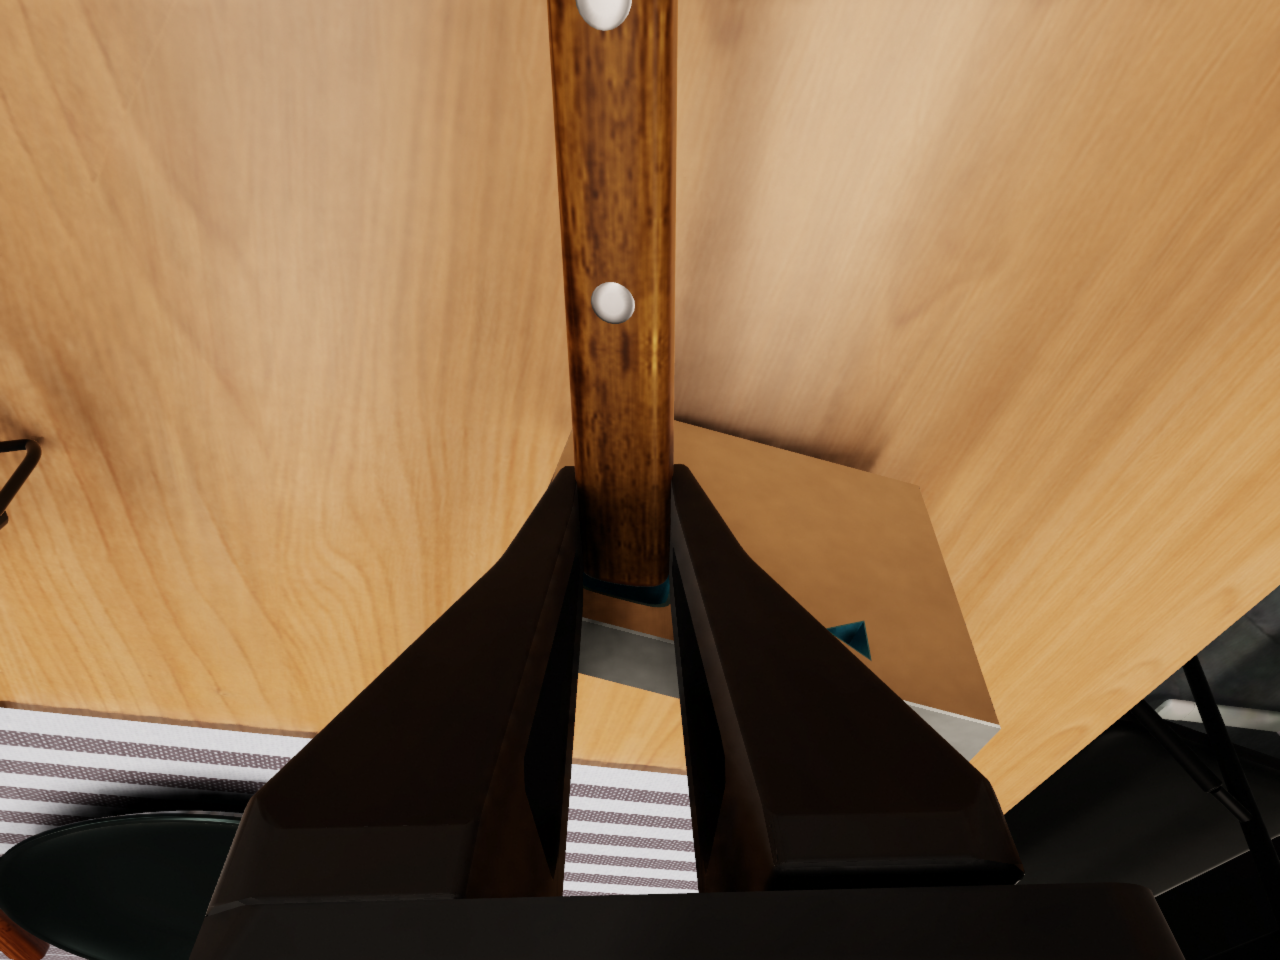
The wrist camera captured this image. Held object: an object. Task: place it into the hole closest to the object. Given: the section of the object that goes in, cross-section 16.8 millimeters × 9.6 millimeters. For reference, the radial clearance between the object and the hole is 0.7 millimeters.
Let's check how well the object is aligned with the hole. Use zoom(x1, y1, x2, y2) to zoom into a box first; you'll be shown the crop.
zoom(460, 270, 890, 700)
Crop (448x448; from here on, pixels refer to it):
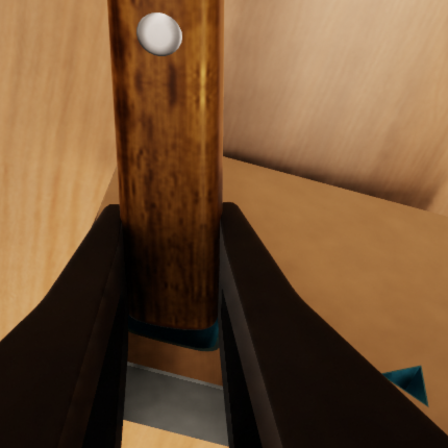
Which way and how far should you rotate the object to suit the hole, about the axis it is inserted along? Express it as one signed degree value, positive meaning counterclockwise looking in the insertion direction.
+3°
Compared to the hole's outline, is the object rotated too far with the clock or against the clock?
with
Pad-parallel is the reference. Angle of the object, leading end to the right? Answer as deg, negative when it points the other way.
0
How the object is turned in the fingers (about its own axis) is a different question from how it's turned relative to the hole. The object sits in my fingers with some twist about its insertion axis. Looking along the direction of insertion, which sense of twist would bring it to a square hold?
Counterclockwise
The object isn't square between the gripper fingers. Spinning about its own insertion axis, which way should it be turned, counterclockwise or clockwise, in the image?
counterclockwise
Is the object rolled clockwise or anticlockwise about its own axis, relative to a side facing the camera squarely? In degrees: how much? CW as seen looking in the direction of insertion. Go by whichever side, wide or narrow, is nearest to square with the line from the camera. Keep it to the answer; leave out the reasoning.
Clockwise, 13°
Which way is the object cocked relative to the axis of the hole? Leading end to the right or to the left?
Right
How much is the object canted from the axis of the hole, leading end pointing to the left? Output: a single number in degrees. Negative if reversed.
-13
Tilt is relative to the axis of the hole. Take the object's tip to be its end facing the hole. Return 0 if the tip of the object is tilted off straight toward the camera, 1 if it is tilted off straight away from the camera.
1
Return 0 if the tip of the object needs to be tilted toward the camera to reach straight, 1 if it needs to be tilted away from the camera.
0
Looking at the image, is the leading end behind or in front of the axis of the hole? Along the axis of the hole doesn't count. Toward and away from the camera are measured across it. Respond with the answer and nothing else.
In front
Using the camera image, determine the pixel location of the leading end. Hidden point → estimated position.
(174, 316)
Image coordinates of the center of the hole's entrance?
(171, 319)
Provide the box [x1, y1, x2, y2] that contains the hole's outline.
[122, 292, 218, 348]
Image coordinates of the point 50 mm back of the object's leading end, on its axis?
(167, 66)
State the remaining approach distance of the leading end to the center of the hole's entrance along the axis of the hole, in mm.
3 mm
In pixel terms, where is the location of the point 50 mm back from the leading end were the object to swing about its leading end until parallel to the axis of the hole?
(248, 73)
